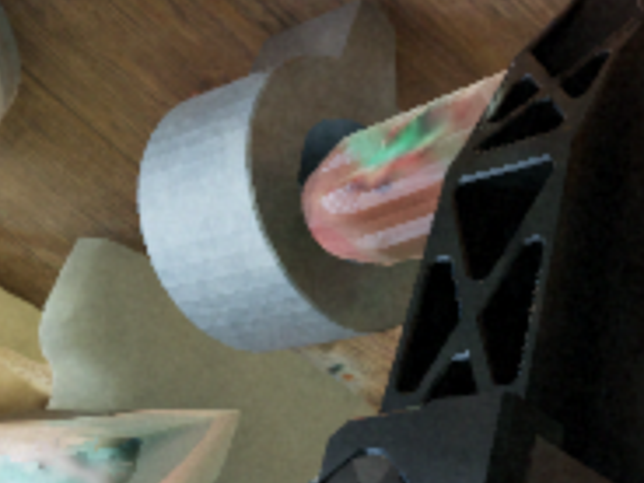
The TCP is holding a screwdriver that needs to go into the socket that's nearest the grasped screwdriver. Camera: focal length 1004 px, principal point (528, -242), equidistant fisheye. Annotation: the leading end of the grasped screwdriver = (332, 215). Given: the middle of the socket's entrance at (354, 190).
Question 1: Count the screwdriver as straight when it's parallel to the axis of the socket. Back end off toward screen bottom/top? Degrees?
Toward screen top, 3°

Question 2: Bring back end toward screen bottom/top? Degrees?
Toward screen bottom, 3°

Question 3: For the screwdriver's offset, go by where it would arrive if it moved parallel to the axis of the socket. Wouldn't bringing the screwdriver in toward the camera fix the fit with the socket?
No
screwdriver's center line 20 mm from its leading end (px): (432, 179)
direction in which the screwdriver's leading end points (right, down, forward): [-0.83, 0.48, 0.27]
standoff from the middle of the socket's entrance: 4.2 mm
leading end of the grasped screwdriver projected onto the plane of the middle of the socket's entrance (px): (314, 220)
